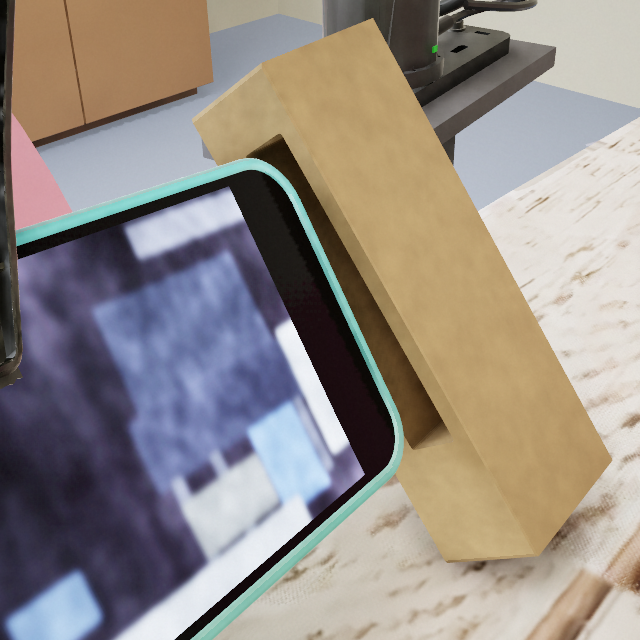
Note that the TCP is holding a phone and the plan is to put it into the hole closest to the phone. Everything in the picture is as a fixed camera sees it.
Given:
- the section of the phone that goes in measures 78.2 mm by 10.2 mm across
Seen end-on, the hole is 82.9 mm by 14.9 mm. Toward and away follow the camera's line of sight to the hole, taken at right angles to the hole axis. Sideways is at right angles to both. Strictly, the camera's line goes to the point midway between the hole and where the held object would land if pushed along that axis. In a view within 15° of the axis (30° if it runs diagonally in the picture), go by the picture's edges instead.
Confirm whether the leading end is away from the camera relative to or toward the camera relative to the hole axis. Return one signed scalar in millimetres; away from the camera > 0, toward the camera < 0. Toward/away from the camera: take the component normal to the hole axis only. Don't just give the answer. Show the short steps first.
Leading end at (333, 308), hole at (349, 298)
Gap along the axis ≈ 5.6 mm
Pushed straight in, it lands at (348, 298)
Its miss has a component of 0.7 px away from the camera
Scale that way ≈ 2.85 px/mm
Offset = 0.7 / 2.85 = 0.2 mm
Final answer: 0.2
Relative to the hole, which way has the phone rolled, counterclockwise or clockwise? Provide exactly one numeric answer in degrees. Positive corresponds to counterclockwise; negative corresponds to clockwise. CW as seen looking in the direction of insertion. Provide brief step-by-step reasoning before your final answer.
Across its leading end, its midline runs from (275, 183) to (390, 431)
Matched to the hole, that would run from (272, 185) to (393, 430)
So it's rolled about 2° clockwise
Final answer: -2
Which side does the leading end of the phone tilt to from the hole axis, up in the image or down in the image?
down
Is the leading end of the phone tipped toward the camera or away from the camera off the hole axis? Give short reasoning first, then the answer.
If it were straight, the phone would be seen about 49° from end-on
It's seen about 39° from end-on
Its back end leans 49 - 39 = 10° toward the camera, so its leading end points away from the camera
Final answer: away
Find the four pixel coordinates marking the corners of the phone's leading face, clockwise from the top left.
(260, 191), (290, 175), (407, 426), (374, 435)
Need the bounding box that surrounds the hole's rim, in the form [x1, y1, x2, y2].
[244, 132, 454, 450]
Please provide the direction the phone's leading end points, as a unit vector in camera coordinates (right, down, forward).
[0.56, -0.33, 0.76]
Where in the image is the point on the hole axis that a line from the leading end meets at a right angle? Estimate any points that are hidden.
(334, 309)
